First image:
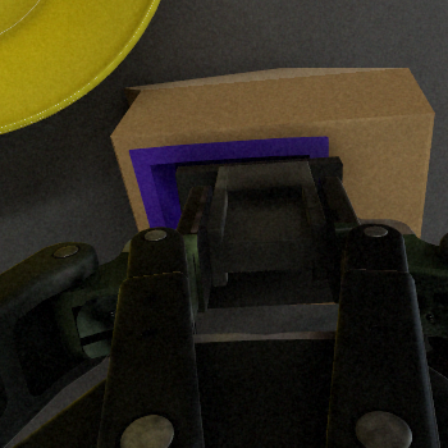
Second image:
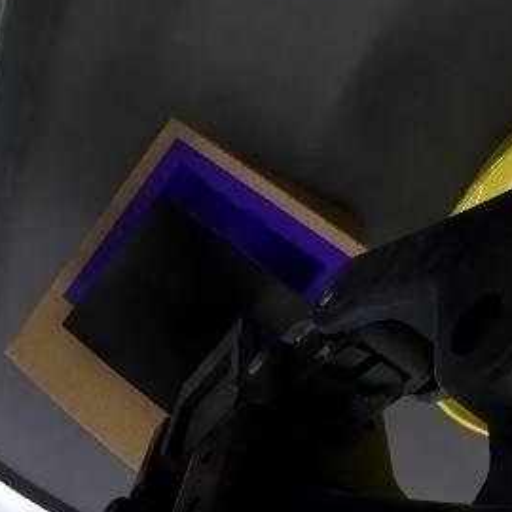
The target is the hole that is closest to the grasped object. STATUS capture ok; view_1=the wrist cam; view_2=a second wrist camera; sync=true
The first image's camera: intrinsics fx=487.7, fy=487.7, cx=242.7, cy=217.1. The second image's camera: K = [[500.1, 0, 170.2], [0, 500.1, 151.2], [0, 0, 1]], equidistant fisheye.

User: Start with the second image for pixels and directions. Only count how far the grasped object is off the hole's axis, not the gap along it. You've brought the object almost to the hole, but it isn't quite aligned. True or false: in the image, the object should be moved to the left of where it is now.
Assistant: False
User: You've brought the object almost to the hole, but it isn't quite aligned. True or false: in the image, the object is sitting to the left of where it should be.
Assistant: True
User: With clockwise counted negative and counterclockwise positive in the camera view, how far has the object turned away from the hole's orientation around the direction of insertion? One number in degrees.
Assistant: -2°
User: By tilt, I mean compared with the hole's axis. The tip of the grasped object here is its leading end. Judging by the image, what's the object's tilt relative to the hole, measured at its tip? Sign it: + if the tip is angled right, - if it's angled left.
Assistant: -6°
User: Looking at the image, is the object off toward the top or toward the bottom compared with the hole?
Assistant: It's off toward the bottom of the image.
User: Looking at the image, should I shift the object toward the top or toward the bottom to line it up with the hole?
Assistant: Shift it toward the top of the image.
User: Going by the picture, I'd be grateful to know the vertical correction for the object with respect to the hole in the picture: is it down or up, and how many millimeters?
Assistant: Up, 10.6 mm
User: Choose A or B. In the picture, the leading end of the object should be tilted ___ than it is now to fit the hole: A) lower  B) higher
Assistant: A
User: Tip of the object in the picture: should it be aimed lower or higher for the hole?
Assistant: lower
